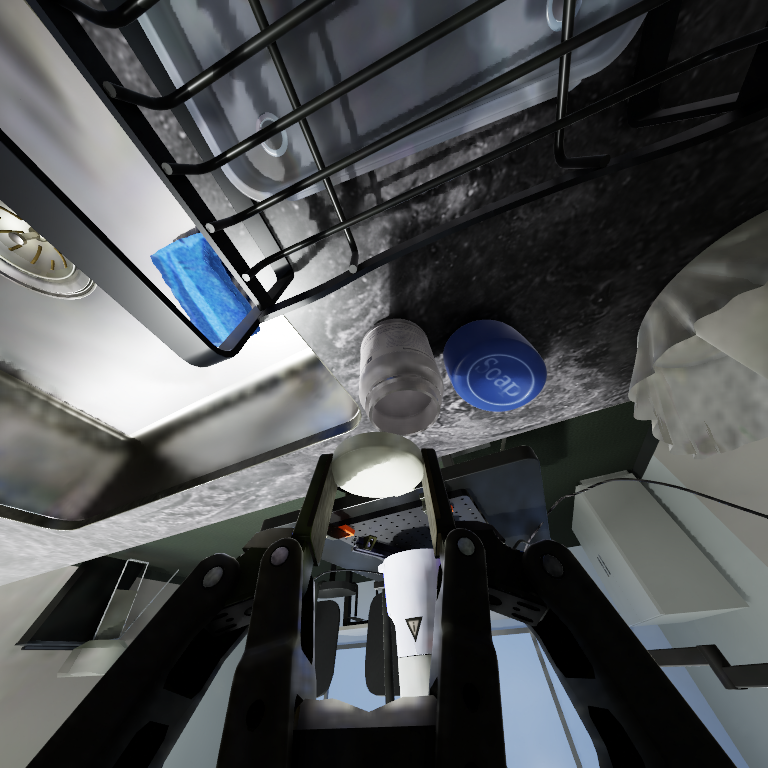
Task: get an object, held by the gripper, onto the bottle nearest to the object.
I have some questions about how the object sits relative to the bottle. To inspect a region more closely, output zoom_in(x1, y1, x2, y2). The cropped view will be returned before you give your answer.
zoom_in(290, 320, 470, 500)
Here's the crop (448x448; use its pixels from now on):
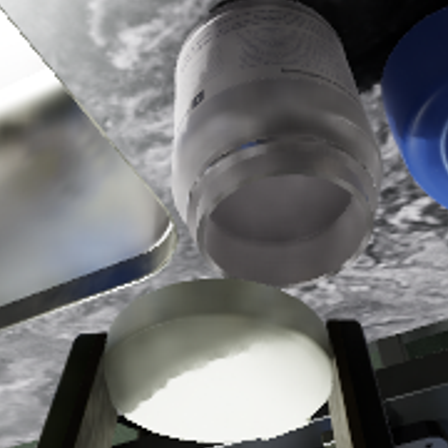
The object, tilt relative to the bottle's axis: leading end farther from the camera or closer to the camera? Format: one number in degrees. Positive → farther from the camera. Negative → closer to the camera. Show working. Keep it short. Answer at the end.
If it were straight, the object would be seen about 58° from end-on
It's seen about 56° from end-on
Its rear end leans 58 - 56 = 2° closer to the camera, so its leading end points farther from the camera
So: 2
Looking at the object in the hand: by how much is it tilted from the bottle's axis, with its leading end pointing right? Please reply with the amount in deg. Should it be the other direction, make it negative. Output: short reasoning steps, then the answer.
Leading end at [218, 350]
10 mm back along its center line: [217, 398]
If it were straight, that would be at [219, 399]
The difference has a component of 1.8 px left
At about 5.51 px/mm, that's 1.8 / 5.51 = 0.3 mm
Its rear end leans asin(0.3 / 10) = 2° that way, so its leading end points right
So: 2
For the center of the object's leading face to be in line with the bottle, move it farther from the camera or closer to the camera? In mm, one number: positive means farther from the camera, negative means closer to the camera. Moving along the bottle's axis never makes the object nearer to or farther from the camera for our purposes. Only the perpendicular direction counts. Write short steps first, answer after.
Leading end at [218, 350], bottle at [285, 235]
Gap along the axis ≈ 20.0 mm
Pushed straight on, it lands at [216, 269]
Its miss has a component of 27.9 px farther from the camera
Scale that way ≈ 3.05 px/mm
Offset = 27.9 / 3.05 = 9.1 mm
So: -9.1
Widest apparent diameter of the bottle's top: 179 px
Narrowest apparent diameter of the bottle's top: 119 px
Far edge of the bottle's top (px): [286, 290]
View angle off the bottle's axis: 49°
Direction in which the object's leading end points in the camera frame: [-0.01, -0.62, 0.78]
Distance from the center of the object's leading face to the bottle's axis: 17.9 mm
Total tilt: 3°
